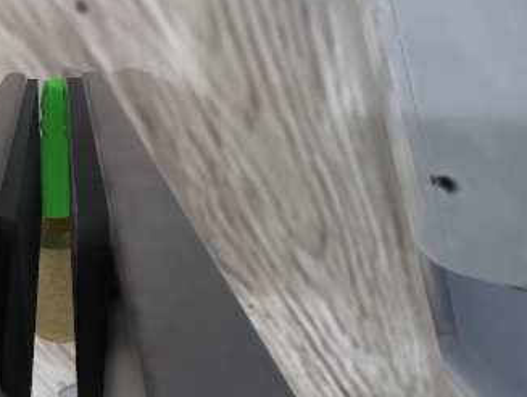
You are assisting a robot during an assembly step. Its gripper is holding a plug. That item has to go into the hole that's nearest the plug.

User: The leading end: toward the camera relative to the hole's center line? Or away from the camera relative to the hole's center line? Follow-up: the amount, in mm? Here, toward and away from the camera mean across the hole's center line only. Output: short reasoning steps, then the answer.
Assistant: Leading end at (57, 213), hole at (58, 223)
Gap along the axis ≈ 6.0 mm
Pushed straight in, it lands at (58, 235)
Its miss has a component of 12.3 px toward the camera
Scale that way ≈ 2.91 px/mm
Offset = 12.3 / 2.91 = 4.2 mm
So: Toward, 4.2 mm
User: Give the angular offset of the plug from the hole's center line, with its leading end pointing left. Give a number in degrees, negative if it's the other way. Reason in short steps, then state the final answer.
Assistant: Leading end at (57, 213)
20 mm back along its center line: (54, 119)
If it were straight, that would be at (54, 130)
The difference has a component of 1.1 px right
At about 5.07 px/mm, that's 1.1 / 5.07 = 0.2 mm
Its rear end leans asin(0.2 / 20) = 1° that way, so its leading end points left
So: 1
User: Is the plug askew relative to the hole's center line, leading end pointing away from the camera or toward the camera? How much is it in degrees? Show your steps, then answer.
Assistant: If it were straight, the plug would be seen about 52° from end-on
It's seen about 74° from end-on
Its rear end leans 74 - 52 = 22° away from the camera, so its leading end points toward the camera
So: Toward, 22°
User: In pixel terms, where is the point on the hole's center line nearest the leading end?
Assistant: (57, 201)
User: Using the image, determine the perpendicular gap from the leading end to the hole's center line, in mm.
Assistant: 4.2 mm
